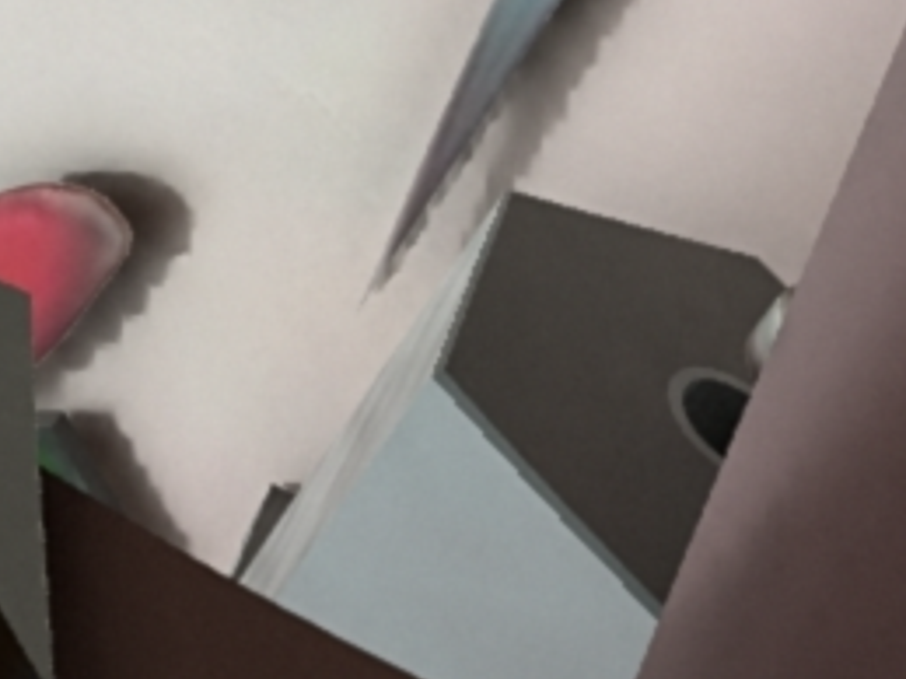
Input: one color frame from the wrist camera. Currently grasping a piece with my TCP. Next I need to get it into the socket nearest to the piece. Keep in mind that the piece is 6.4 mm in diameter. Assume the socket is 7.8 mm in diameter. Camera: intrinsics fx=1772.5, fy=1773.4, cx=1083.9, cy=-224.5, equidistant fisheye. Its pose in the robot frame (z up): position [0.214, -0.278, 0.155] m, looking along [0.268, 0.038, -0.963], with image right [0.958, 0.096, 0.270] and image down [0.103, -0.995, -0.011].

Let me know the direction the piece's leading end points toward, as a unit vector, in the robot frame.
[-0.38, -0.80, -0.47]
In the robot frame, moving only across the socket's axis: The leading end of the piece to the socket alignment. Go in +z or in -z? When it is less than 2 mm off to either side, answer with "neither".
neither
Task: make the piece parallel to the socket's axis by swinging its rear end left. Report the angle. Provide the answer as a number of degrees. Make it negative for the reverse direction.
0
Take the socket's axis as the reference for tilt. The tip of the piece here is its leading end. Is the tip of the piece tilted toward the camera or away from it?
away
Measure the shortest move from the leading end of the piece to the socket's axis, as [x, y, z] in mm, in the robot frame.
[-0.3, 0.1, 0.1]
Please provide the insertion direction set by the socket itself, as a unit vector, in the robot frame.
[-0.47, -0.83, -0.30]
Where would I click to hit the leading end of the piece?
[785, 377]
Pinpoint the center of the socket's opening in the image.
[738, 426]
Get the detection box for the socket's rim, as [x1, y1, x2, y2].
[681, 378, 792, 475]
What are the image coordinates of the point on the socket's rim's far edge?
[758, 401]
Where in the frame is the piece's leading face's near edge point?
[763, 404]
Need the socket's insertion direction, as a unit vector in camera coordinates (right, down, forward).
[-0.61, 0.78, 0.14]
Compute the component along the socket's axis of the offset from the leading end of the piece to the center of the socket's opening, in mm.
4.7 mm
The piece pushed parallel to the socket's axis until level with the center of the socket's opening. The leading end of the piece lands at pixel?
[742, 428]
